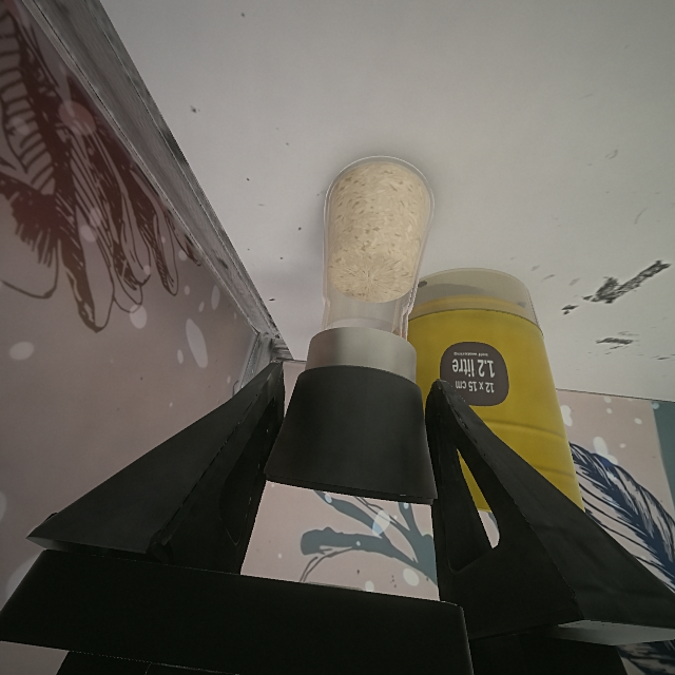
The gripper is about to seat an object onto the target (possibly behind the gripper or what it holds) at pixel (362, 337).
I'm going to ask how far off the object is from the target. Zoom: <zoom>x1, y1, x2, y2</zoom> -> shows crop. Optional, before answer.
<zoom>270, 250, 570, 550</zoom>
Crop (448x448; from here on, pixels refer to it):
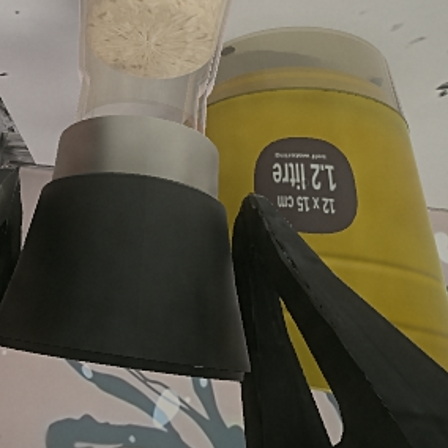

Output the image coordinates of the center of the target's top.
x=138, y=131

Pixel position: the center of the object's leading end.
x=137, y=151

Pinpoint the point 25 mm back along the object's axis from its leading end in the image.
x=128, y=235

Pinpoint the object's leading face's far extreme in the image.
x=134, y=177

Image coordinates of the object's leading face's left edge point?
x=59, y=143

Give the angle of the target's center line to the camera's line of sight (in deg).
64

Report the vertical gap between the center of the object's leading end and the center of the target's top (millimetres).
7.5

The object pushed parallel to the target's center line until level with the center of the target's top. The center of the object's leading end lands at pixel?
x=140, y=129

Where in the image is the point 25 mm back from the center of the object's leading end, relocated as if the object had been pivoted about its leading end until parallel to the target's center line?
x=127, y=235

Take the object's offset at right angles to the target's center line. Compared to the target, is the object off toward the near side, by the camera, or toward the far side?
Toward the near side, 1.8 mm.

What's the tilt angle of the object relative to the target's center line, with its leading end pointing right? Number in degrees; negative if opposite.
-1

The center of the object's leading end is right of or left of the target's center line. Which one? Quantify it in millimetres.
0.4 mm right
